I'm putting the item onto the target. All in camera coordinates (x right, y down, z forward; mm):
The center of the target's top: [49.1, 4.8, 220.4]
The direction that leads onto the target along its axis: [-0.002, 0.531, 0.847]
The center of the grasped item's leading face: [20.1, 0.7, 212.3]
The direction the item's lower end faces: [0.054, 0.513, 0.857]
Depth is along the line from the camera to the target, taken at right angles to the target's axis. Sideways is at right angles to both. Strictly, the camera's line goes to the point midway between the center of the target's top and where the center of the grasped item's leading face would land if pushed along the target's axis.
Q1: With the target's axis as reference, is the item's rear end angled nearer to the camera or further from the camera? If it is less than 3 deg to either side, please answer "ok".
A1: ok
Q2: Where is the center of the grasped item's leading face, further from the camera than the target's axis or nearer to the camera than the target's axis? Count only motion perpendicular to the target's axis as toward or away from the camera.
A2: Nearer
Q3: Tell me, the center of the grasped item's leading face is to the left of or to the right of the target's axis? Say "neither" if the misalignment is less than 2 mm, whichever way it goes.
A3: Left
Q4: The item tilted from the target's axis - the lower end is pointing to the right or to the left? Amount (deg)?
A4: 3 deg right
